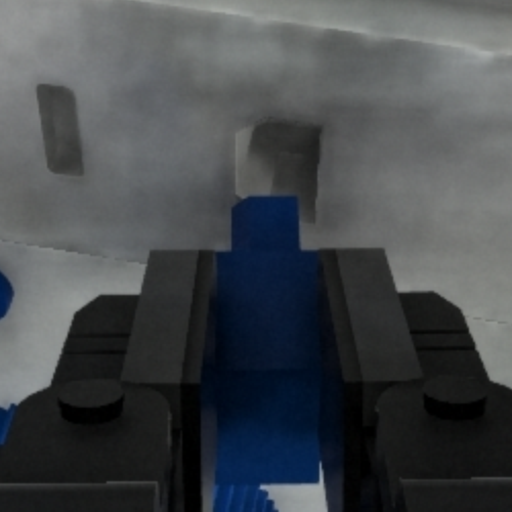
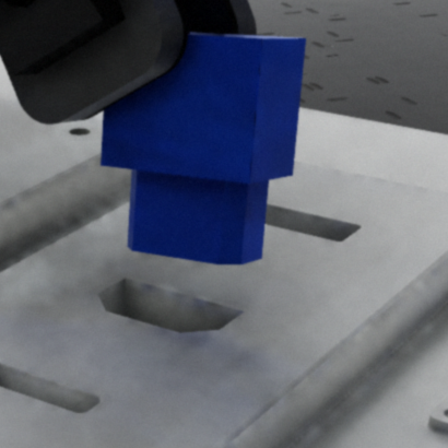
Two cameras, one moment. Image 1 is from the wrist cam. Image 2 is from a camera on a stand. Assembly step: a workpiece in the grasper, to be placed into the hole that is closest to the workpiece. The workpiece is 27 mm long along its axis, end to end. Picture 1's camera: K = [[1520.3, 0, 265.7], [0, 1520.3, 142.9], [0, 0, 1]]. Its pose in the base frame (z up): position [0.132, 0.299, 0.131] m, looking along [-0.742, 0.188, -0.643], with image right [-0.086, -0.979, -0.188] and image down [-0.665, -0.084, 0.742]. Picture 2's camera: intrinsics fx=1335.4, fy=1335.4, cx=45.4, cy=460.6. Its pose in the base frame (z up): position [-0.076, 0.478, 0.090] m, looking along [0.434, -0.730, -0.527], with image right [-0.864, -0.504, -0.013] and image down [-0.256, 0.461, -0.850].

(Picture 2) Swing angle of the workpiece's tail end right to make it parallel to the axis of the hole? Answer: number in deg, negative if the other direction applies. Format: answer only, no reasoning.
-2
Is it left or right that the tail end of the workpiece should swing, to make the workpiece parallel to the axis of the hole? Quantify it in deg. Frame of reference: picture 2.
2° left
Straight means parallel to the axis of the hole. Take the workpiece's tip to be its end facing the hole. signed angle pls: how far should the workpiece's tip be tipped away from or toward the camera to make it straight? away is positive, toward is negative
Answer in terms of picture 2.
+13°
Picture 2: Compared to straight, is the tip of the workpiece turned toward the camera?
Yes
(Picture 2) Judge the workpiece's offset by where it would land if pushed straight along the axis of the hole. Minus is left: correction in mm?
-3 mm
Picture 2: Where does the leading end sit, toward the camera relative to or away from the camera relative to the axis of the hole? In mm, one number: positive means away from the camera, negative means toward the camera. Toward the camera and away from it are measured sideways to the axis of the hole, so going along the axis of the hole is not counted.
-2
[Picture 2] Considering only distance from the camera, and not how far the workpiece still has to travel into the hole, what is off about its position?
It is too close to the camera
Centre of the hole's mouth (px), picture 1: x=277, y=171
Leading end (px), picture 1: x=263, y=243
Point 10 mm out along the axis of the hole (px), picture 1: x=261, y=235
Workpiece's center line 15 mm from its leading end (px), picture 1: x=266, y=343
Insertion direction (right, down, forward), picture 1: [0.19, -0.74, 0.64]
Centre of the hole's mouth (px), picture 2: x=163, y=306
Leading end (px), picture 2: x=189, y=253
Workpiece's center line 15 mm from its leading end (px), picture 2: x=198, y=133
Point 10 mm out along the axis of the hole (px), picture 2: x=166, y=235
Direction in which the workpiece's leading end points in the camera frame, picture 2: [-0.04, 0.94, 0.33]
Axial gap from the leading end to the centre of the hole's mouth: 8 mm
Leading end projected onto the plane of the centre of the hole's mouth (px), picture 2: x=187, y=313
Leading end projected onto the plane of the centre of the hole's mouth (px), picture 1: x=276, y=190
